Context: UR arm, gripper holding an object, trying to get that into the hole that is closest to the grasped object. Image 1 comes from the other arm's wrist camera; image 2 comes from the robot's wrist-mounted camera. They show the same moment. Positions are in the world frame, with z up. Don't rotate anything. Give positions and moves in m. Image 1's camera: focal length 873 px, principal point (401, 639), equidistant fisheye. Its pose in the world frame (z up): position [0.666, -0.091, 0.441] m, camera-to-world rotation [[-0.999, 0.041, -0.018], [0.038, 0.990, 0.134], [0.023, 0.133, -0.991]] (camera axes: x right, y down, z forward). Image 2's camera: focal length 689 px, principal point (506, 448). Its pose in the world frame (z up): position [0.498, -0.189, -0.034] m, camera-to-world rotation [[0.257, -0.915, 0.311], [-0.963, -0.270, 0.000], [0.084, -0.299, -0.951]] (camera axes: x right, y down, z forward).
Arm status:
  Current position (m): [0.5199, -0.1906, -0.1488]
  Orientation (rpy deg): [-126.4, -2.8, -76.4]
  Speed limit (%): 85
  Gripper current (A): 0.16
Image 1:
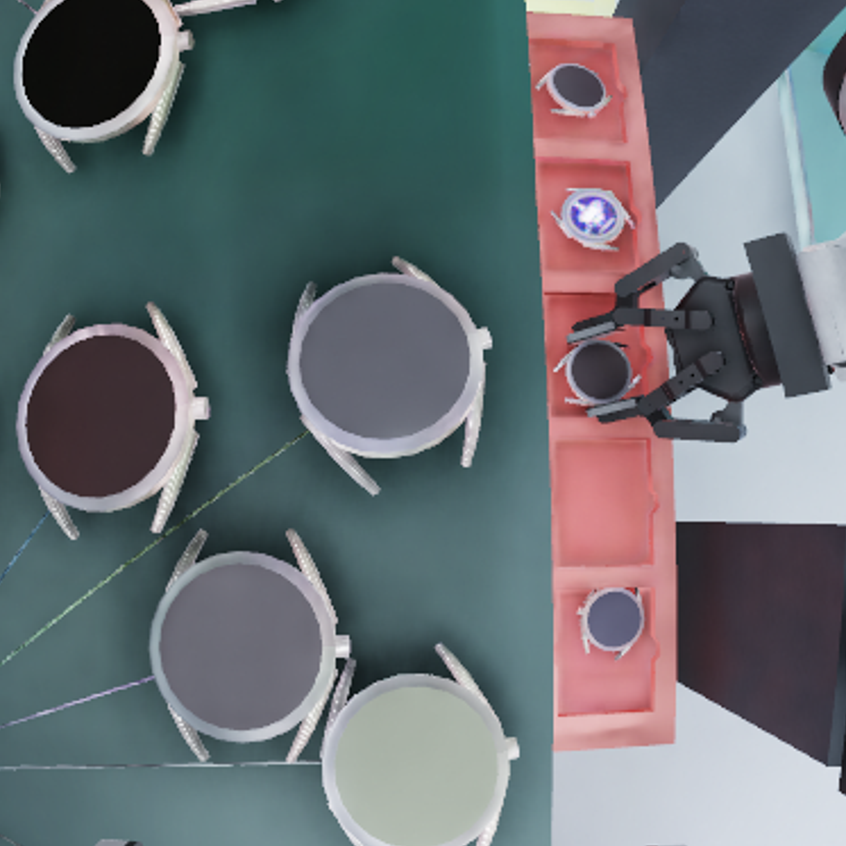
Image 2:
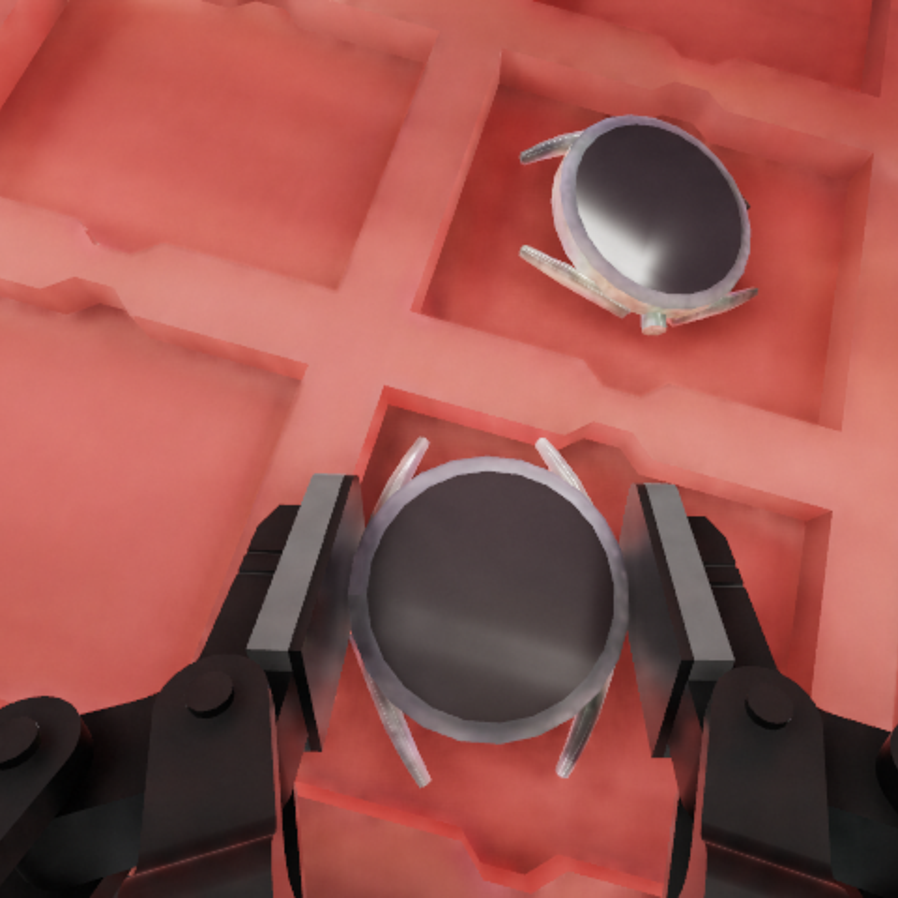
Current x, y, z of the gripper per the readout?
[0.5199, -0.1906, -0.1488]
